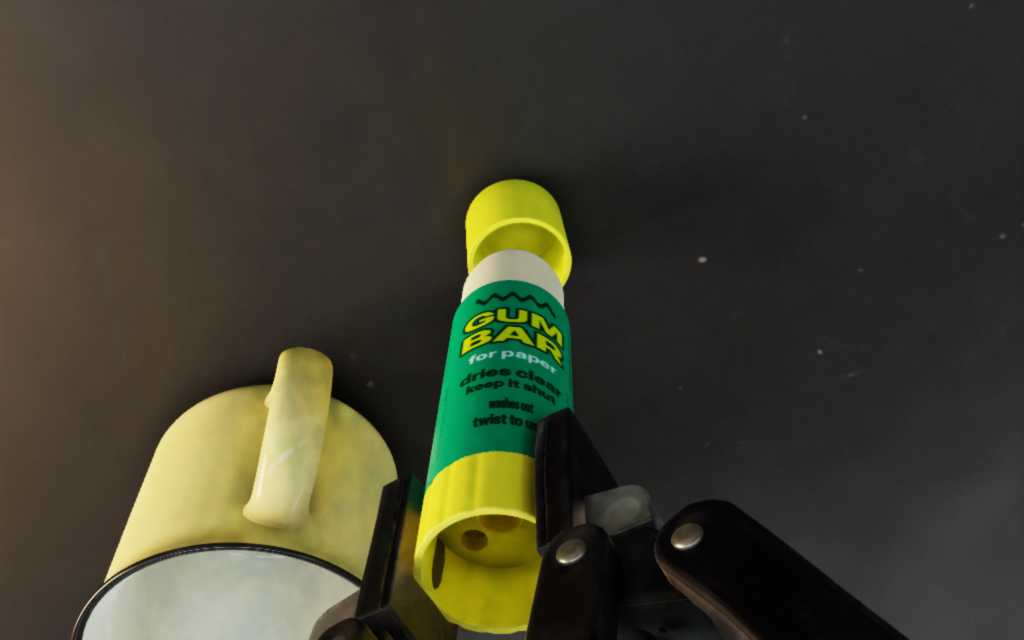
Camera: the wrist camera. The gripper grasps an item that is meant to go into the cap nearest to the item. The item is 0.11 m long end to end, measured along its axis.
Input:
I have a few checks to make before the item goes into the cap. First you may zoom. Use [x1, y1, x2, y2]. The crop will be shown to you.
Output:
[340, 140, 780, 580]
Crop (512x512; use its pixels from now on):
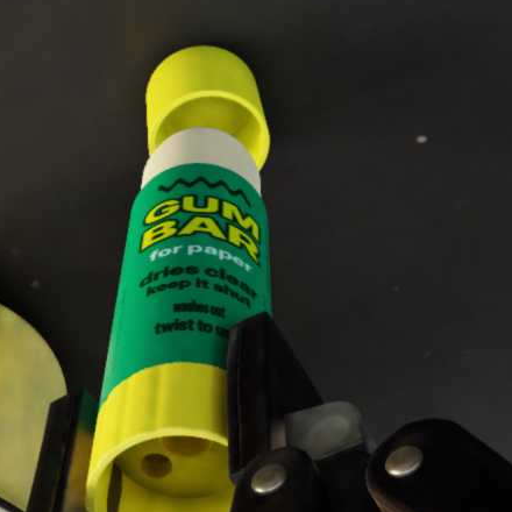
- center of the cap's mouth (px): (209, 145)
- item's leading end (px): (202, 174)
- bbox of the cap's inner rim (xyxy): [154, 95, 263, 192]
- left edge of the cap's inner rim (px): (154, 153)
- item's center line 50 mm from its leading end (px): (194, 290)
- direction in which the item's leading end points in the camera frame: [0.03, -0.48, 0.88]
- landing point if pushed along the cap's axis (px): (195, 125)

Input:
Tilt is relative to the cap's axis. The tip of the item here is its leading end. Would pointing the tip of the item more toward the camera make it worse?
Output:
No

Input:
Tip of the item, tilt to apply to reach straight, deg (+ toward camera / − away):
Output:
4°

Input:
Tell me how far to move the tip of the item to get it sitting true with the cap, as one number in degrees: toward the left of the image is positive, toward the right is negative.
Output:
5°

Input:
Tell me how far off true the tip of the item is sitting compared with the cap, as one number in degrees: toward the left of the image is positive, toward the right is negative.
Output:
-5°

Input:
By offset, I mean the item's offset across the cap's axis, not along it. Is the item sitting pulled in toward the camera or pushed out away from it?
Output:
Pulled in toward the camera, 6.1 mm.
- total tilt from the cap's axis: 6°
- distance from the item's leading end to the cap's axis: 6.7 mm
